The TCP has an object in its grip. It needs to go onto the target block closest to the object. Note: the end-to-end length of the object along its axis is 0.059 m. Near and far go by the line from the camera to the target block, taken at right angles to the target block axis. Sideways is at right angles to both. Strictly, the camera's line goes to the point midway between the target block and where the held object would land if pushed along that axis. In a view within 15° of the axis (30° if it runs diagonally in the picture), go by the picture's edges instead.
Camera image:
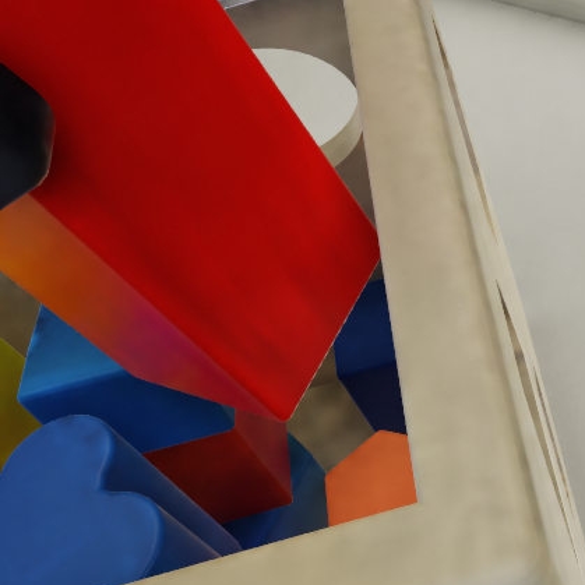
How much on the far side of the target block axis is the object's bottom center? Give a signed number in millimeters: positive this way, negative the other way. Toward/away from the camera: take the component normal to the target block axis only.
0

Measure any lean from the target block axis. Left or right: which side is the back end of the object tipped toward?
Left

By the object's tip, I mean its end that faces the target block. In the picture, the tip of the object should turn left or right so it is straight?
left

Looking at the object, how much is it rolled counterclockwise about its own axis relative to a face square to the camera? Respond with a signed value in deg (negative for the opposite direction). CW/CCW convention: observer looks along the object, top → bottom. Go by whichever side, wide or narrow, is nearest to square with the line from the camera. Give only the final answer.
+23.6

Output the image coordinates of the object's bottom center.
(262, 313)

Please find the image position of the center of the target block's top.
(387, 488)

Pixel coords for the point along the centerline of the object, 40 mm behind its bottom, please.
(40, 84)

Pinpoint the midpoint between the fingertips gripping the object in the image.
(23, 59)

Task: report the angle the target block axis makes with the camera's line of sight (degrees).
32.9°

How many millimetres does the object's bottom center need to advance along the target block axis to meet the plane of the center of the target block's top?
54 mm

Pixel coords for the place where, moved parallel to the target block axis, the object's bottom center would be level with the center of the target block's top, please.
(387, 487)
